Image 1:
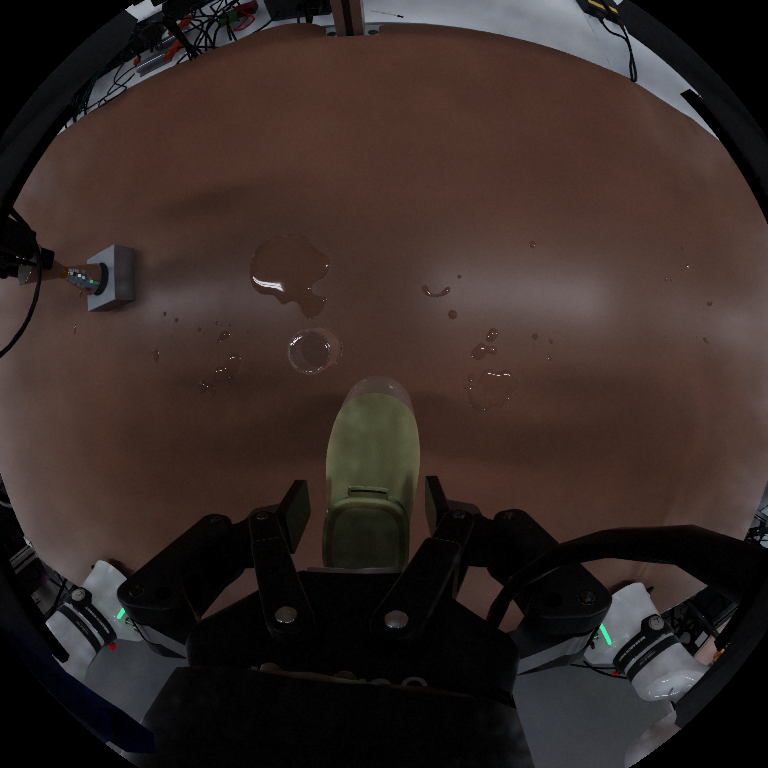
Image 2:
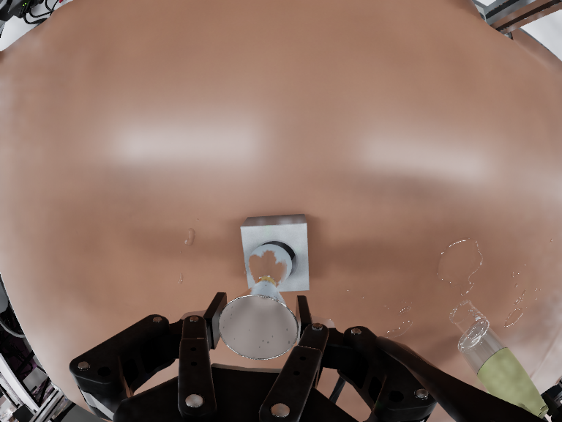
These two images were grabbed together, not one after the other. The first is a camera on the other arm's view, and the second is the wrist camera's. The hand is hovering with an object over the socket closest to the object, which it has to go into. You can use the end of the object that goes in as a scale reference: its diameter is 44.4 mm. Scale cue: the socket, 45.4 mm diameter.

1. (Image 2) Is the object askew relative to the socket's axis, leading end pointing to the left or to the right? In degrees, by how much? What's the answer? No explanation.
0°

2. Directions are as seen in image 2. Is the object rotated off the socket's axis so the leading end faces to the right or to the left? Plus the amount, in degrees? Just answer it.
0°

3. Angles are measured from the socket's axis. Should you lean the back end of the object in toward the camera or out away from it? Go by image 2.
away

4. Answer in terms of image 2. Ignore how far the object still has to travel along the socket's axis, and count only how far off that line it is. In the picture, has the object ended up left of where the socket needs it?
Yes

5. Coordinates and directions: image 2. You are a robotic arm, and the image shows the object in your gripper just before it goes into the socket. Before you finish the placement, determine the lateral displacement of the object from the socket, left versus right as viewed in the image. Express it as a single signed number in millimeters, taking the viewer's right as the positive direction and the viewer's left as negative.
-4.3 mm
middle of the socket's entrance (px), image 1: (99, 279)
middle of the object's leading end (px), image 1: (92, 279)
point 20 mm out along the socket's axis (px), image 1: (88, 278)
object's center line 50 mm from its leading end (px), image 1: (65, 272)
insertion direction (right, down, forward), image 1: [0.01, -0.18, 0.98]
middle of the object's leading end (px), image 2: (270, 265)
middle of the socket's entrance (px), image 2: (274, 261)
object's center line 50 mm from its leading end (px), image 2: (266, 285)
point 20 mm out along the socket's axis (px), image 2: (273, 269)
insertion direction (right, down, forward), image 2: [0.04, -0.21, 0.98]
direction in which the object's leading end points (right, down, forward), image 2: [0.02, -0.12, 0.99]
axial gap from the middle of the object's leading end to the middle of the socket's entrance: 0.0100 m
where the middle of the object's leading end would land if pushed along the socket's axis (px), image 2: (270, 261)
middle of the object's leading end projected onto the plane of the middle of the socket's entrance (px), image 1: (97, 279)

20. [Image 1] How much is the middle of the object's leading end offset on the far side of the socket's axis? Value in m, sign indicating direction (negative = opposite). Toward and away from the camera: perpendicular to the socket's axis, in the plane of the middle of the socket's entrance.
0.0042

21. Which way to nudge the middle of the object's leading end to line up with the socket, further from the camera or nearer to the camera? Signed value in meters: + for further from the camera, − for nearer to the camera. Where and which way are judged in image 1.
-0.0042
